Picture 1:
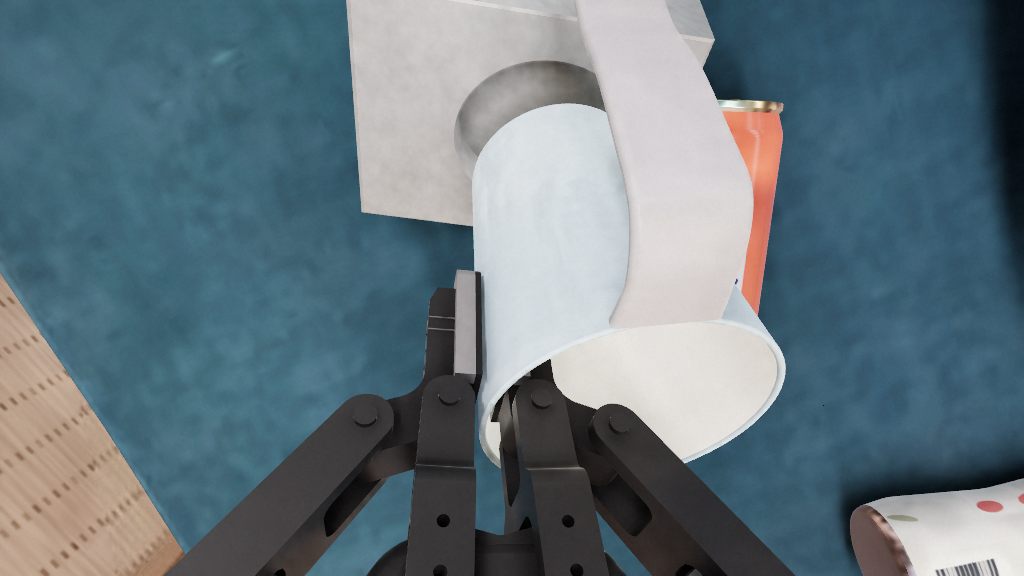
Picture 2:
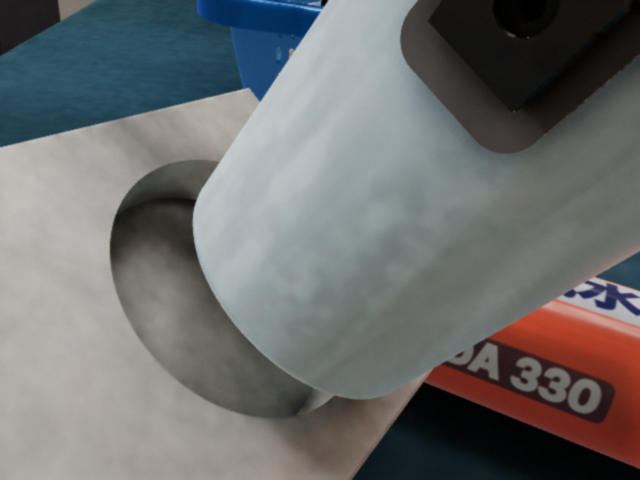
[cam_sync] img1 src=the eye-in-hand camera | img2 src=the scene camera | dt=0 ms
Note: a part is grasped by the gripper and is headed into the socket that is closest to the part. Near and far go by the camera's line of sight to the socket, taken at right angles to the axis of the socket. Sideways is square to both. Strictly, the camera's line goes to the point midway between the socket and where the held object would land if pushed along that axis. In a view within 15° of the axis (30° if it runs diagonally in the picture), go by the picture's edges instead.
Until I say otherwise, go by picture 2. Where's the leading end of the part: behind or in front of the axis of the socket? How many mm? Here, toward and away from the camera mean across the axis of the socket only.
behind, 5.6 mm
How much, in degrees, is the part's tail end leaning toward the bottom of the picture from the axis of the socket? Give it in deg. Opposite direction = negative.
-3.3
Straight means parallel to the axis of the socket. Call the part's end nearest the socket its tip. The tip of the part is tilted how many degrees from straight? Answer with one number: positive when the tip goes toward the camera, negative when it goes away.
+10.0°
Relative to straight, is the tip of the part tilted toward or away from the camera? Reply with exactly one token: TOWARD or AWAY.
TOWARD
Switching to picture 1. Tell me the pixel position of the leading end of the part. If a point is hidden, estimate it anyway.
(554, 176)
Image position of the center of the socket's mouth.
(542, 143)
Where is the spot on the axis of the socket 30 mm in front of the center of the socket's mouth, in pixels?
(542, 197)
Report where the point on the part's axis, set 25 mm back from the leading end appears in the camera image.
(568, 219)
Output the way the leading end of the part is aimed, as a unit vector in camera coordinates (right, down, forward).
[-0.15, -0.73, 0.67]
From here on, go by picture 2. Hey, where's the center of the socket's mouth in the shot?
(250, 276)
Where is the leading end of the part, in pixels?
(306, 279)
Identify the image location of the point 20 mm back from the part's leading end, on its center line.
(363, 226)
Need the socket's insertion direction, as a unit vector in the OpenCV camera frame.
[-0.60, 0.51, 0.62]
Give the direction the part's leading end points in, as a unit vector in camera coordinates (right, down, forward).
[-0.63, 0.61, 0.48]
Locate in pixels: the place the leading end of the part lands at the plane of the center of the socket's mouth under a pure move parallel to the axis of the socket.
(287, 294)
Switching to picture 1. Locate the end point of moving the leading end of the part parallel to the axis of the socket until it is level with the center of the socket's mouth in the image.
(554, 163)
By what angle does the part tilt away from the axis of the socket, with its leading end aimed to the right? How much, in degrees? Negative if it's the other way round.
-10.3
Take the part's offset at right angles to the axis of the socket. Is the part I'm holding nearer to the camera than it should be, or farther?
It's farther than it should be.
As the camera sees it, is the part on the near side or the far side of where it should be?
the far side
